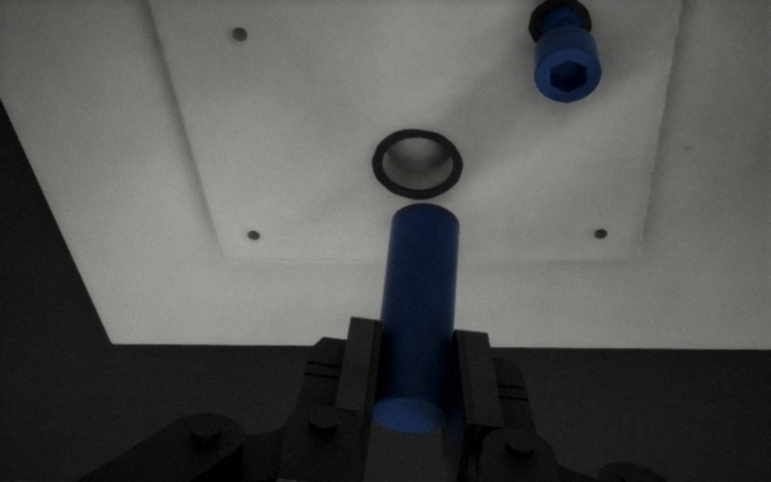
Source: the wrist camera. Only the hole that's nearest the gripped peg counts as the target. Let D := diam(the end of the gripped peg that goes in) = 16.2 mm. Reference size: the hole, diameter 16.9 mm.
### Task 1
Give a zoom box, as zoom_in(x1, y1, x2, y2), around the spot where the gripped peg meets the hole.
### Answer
zoom_in(170, 0, 620, 450)
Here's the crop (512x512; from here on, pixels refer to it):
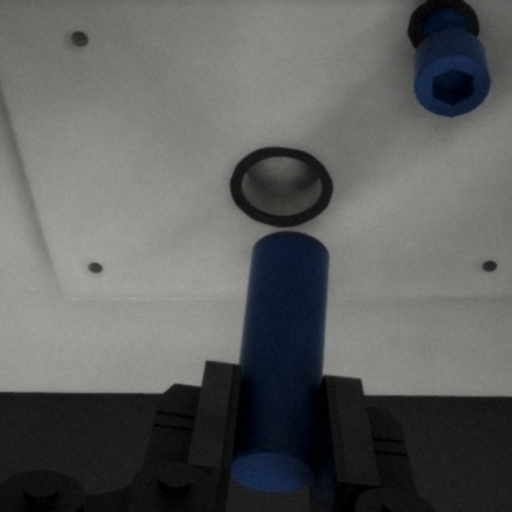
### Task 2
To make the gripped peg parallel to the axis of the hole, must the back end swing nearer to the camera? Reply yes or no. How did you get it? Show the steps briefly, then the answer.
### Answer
Leading end at [290, 254]
30 mm back along its center line: [279, 377]
If it were straight, that would be at [284, 366]
The difference has a component of 13.2 px further from the camera
At about 3.43 px/mm, that's 13.2 / 3.43 = 3.8 mm
Its back end leans asin(3.8 / 30) = 7° that way, so its leading end points nearer to the camera
=> Yes
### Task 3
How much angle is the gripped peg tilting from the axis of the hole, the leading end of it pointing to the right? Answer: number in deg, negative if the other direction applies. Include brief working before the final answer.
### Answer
Leading end at [290, 254]
30 mm back along its center line: [279, 377]
If it were straight, that would be at [284, 366]
The difference has a component of 3.6 px to the left
At about 5.33 px/mm, that's 3.6 / 5.33 = 0.7 mm
Its back end leans asin(0.7 / 30) = 1° that way, so its leading end points to the right
=> 1
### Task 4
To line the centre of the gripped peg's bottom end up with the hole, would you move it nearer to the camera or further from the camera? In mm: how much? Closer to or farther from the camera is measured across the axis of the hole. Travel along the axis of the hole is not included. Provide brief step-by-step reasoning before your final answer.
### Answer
Leading end at [290, 254], hole at [281, 188]
Gap along the axis ≈ 14.2 mm
Pushed straight in, it lands at [293, 209]
Its miss has a component of 20.2 px further from the camera
Scale that way ≈ 3.55 px/mm
Offset = 20.2 / 3.55 = 5.7 mm
=> Nearer, 5.7 mm
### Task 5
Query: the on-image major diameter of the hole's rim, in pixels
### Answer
80 px
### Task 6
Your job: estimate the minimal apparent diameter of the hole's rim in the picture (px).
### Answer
61 px
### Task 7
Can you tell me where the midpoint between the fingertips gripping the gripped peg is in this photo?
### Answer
[275, 433]
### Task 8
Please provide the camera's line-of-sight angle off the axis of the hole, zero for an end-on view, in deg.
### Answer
40 degrees
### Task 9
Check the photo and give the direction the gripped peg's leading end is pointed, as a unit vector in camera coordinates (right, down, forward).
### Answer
[0.09, -0.79, 0.61]
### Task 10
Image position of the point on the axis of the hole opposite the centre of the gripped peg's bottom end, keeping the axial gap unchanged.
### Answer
[278, 233]
